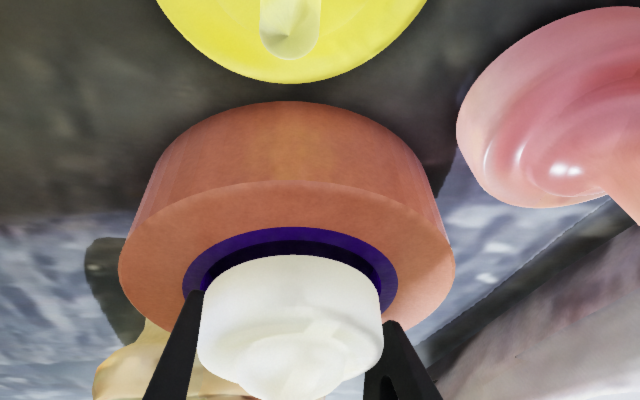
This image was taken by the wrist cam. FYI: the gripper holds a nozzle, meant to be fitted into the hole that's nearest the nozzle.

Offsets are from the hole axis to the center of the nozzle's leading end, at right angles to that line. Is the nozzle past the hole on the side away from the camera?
Yes

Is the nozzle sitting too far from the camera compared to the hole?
Yes

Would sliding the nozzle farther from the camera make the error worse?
Yes
